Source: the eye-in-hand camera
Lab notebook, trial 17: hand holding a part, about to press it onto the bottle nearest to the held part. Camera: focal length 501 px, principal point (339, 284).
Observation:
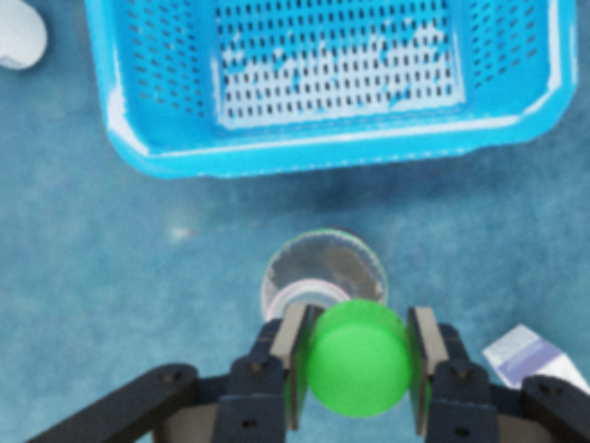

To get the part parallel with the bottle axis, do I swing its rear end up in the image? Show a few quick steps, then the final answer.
Leading end at (359, 346)
10 mm back along its center line: (358, 361)
If it were straight, that would be at (359, 355)
The difference has a component of 6.5 px down in the image
At about 3.4 px/mm, that's 6.5 / 3.4 = 1.9 mm
Its rear end leans asin(1.9 / 10) = 11° that way, so its leading end points up in the image
Answer: yes
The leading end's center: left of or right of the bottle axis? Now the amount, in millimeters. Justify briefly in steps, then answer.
Leading end at (359, 346), bottle at (308, 336)
Gap along the axis ≈ 11.3 mm
Pushed straight on, it lands at (359, 337)
Its miss has a component of 51.0 px right
Scale that way ≈ 3.06 px/mm
Offset = 51.0 / 3.06 = 16.7 mm
Answer: right, 16.7 mm
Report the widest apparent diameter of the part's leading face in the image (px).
101 px
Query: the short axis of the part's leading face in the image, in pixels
90 px
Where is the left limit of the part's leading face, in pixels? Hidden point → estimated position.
(309, 345)
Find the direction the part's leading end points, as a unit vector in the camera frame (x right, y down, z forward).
[0.06, -0.33, 0.94]
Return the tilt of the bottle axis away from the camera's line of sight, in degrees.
15 degrees
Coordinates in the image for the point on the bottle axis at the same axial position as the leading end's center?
(304, 346)
